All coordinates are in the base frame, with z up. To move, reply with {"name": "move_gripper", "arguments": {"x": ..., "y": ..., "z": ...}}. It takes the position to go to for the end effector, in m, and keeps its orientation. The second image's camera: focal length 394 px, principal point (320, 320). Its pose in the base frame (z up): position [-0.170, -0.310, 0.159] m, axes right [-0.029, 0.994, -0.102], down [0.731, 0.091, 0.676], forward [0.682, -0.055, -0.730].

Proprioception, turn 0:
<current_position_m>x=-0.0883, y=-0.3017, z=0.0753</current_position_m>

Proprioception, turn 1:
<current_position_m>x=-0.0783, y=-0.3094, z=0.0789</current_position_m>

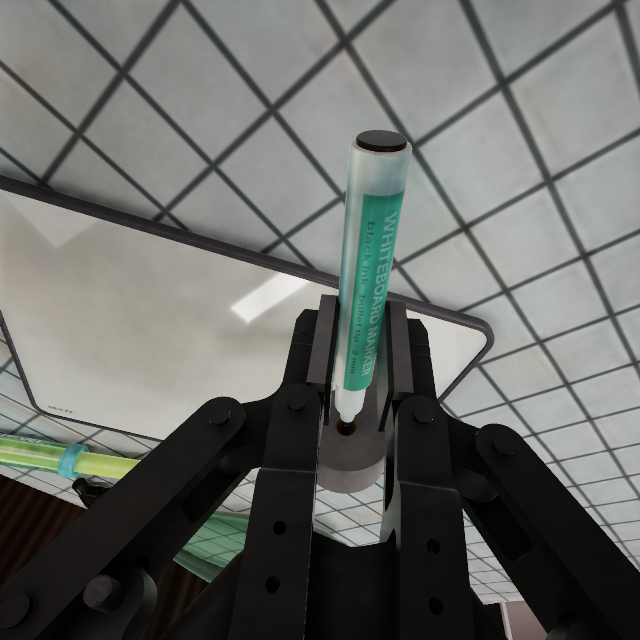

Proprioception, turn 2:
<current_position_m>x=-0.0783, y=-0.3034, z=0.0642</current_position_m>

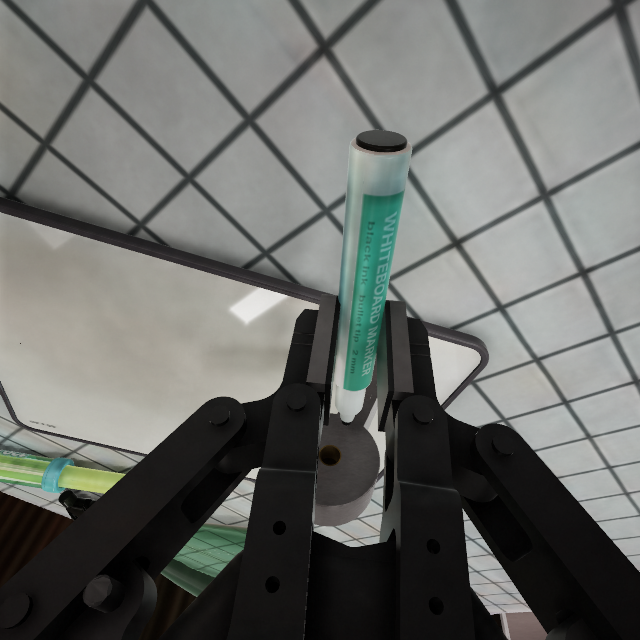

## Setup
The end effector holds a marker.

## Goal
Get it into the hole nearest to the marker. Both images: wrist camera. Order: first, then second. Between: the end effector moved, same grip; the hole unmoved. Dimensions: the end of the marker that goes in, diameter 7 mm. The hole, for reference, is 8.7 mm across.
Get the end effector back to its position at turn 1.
{"name": "move_gripper", "arguments": {"x": -0.0783, "y": -0.3094, "z": 0.0789}}
